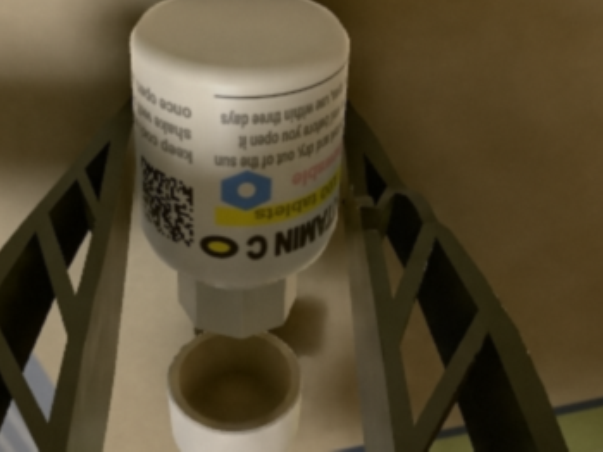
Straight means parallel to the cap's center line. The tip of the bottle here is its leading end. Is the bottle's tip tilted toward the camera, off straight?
Yes.
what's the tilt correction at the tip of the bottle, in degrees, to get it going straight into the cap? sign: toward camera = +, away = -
-6°
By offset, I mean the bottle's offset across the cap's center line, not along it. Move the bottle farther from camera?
Yes
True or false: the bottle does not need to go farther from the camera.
False
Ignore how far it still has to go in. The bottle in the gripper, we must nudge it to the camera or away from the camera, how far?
Away from the camera, 5.0 mm.
